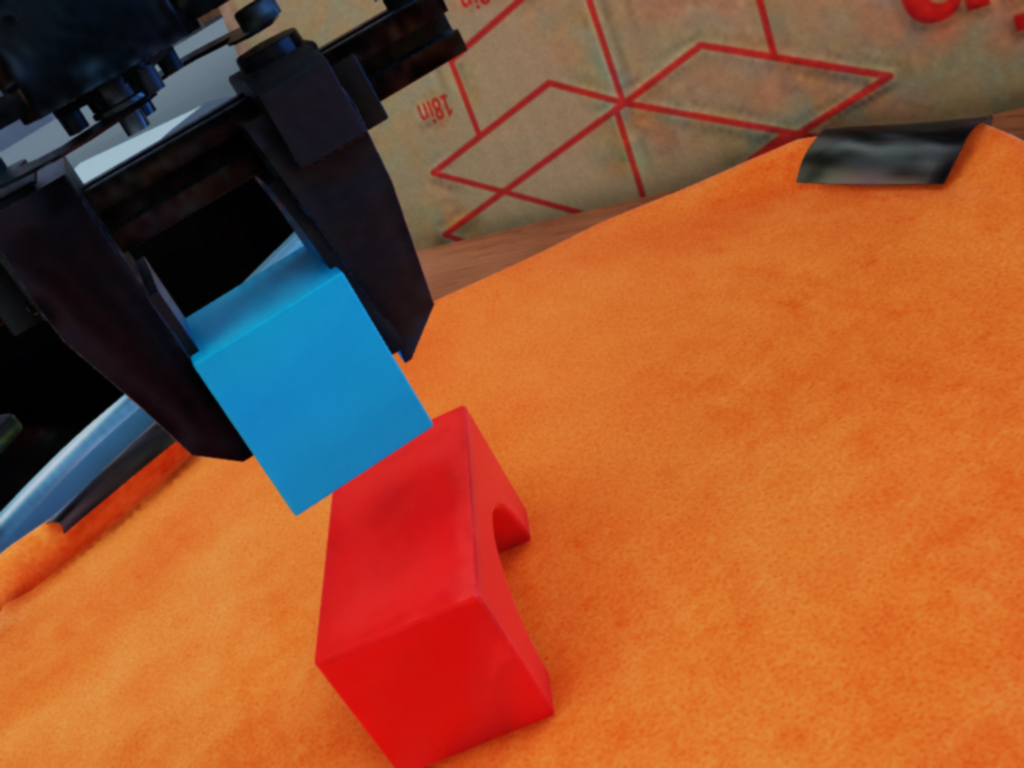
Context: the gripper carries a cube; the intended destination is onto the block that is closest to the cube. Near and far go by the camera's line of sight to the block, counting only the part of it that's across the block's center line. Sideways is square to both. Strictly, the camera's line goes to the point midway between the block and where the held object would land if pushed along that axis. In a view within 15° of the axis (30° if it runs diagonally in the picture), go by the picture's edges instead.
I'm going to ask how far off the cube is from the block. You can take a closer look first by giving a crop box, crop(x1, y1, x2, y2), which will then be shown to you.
crop(90, 238, 620, 768)
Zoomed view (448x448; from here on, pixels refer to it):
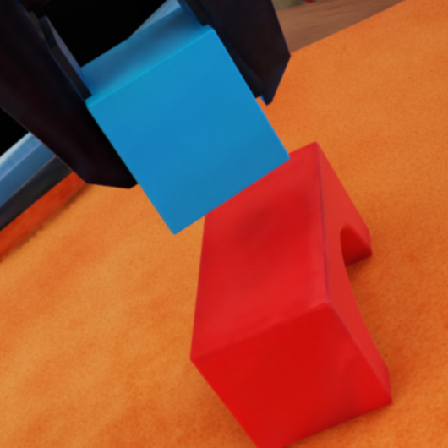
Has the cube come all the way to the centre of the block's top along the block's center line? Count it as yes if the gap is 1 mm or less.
no
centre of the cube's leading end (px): (217, 173)
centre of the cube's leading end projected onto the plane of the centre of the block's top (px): (259, 237)
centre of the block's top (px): (259, 237)
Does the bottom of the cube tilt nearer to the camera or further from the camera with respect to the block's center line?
nearer
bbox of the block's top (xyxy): [187, 138, 327, 359]
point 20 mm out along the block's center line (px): (211, 165)
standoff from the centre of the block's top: 17.7 mm
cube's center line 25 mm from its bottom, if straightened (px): (152, 74)
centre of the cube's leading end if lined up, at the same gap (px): (217, 173)
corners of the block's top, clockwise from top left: (206, 188), (317, 138), (327, 300), (187, 359)
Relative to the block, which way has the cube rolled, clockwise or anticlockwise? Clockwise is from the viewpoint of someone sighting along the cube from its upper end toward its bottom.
anticlockwise
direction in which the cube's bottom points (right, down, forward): [0.45, 0.81, 0.39]
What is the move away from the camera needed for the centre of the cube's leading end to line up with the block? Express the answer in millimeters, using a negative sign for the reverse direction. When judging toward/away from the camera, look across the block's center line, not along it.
0.0
